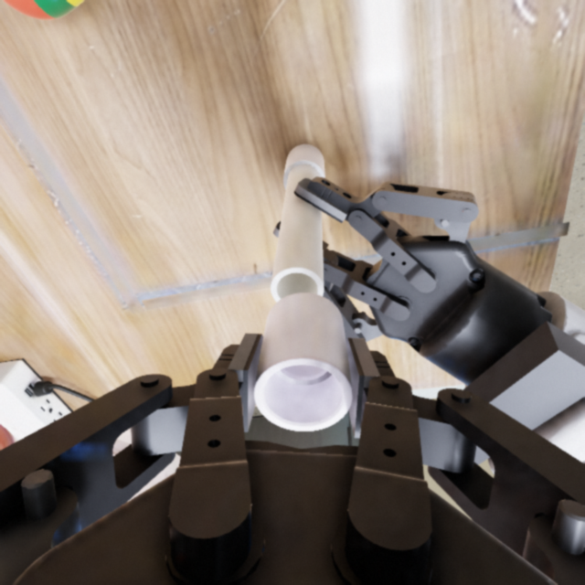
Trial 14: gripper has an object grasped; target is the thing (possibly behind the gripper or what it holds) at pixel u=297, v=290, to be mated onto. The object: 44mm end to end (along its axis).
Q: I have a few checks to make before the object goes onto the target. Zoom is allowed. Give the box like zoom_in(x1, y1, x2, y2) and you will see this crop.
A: zoom_in(140, 170, 430, 460)
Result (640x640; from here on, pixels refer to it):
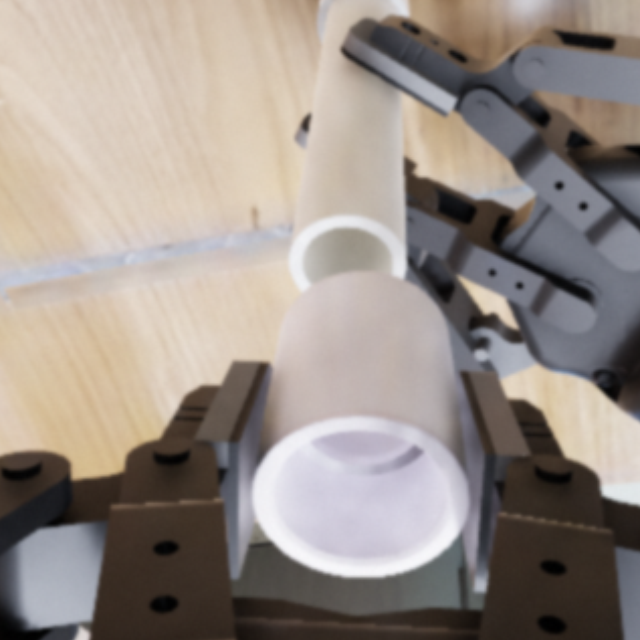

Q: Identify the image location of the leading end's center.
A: x=363, y=343

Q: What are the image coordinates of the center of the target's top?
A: x=347, y=265

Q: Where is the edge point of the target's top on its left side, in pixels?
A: x=287, y=262

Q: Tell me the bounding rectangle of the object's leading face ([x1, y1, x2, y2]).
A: [279, 270, 449, 410]

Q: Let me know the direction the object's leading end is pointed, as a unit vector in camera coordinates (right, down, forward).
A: [0.04, -0.49, 0.87]

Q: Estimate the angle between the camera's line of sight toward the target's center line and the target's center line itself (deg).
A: 37.0 degrees

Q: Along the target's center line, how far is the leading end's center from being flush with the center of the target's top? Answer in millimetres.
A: 28.0 mm

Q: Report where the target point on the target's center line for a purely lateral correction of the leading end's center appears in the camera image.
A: x=341, y=349

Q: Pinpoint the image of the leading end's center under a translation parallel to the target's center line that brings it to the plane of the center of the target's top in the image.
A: x=367, y=260

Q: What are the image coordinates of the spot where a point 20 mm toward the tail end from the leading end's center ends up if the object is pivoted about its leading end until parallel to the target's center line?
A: x=361, y=418

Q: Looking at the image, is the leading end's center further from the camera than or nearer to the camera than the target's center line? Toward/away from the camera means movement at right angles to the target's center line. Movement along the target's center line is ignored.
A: Nearer

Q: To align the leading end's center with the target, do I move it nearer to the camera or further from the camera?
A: Further

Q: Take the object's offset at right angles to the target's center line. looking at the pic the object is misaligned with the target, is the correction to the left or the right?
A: to the left

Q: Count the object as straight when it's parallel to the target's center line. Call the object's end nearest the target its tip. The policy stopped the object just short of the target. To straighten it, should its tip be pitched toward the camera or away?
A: Its tip should be pitched toward the camera.

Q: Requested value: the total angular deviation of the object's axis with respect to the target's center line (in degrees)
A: 8.2 degrees
